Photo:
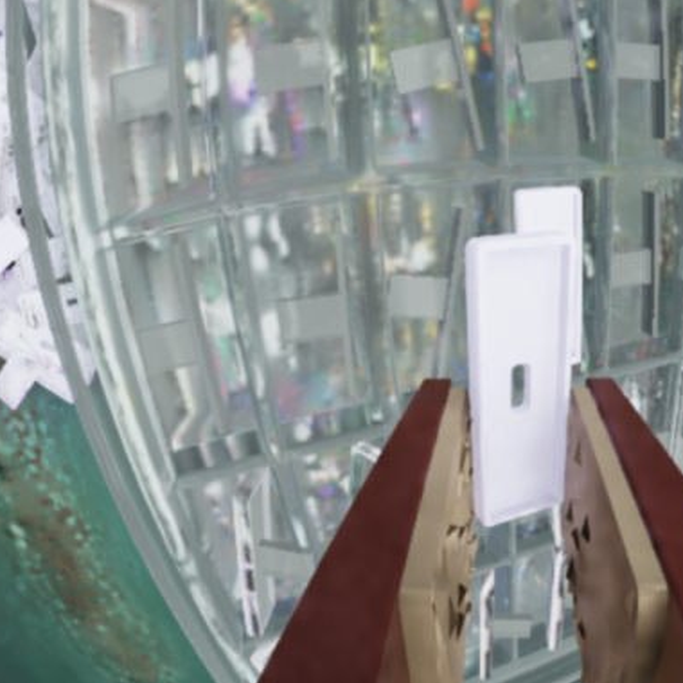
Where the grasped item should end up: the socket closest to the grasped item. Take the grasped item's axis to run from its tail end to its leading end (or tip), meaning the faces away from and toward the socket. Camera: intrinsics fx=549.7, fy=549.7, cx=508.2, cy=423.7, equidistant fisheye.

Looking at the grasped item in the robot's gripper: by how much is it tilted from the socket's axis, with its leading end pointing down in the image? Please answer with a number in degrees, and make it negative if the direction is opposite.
0
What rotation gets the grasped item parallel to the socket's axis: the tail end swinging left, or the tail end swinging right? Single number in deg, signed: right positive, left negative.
0
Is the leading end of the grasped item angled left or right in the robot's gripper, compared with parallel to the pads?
Left
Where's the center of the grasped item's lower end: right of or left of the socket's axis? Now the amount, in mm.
4.4 mm left
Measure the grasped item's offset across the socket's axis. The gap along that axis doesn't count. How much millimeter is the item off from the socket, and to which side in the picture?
4.4 mm to the left
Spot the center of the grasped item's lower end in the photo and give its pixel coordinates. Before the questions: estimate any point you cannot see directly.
(514, 383)
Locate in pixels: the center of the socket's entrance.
(448, 303)
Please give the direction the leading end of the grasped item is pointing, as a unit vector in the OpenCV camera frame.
[-0.45, -0.44, 0.78]
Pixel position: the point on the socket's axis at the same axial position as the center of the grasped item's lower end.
(546, 374)
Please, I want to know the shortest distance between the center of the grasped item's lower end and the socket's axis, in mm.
4.4
